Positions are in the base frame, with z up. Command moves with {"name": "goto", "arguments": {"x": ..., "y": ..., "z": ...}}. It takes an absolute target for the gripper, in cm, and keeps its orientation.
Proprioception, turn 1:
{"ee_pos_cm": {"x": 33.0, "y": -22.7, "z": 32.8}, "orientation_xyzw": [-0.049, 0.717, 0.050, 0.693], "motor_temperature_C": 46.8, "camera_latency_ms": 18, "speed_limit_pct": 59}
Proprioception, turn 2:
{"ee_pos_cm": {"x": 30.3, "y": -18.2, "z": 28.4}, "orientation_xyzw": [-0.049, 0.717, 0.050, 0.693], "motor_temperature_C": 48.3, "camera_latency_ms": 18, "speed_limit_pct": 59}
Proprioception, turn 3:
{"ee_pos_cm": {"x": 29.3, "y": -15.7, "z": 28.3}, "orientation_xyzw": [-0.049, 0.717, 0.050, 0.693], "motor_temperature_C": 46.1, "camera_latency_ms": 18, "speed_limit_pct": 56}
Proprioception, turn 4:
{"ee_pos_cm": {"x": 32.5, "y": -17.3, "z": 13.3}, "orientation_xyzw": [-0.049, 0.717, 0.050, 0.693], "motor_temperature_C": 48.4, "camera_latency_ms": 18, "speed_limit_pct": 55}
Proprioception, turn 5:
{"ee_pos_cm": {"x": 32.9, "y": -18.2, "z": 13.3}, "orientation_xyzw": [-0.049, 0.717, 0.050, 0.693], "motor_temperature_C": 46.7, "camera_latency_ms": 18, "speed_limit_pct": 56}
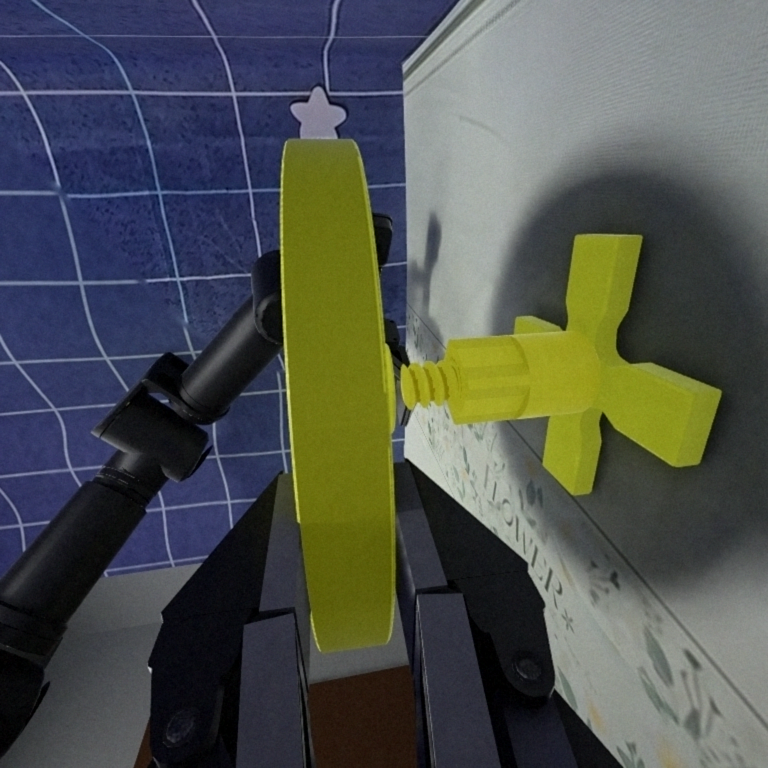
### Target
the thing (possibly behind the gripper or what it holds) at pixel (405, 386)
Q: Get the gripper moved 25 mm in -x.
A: {"name": "goto", "arguments": {"x": 30.4, "y": -18.2, "z": 13.3}}
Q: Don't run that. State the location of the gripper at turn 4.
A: {"x": 32.5, "y": -17.3, "z": 13.3}
